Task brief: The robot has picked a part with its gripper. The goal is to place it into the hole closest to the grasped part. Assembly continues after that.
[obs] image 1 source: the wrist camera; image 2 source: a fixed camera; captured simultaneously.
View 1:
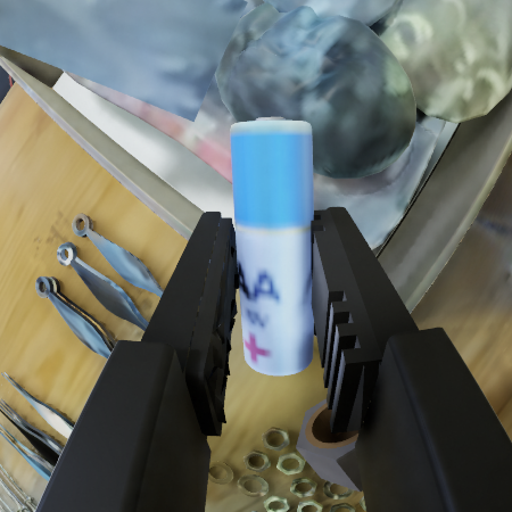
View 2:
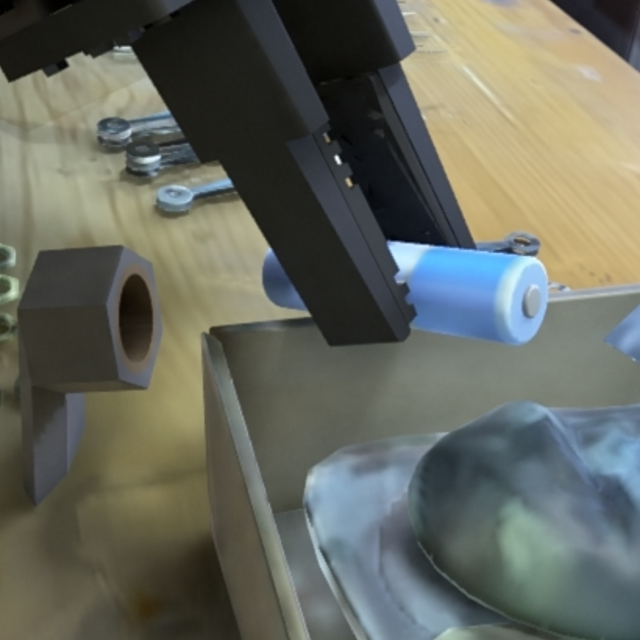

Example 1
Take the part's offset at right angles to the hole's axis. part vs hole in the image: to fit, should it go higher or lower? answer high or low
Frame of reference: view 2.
low
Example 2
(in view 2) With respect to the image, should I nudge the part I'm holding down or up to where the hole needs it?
down
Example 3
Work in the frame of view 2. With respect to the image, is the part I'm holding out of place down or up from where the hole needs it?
up
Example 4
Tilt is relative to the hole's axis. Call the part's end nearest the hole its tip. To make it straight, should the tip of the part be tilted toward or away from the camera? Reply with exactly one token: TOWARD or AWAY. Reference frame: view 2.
TOWARD
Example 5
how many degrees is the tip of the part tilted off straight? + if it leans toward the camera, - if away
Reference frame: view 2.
-26°
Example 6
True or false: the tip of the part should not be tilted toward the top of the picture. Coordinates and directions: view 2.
True
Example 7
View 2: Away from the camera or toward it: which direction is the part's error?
Toward the camera.
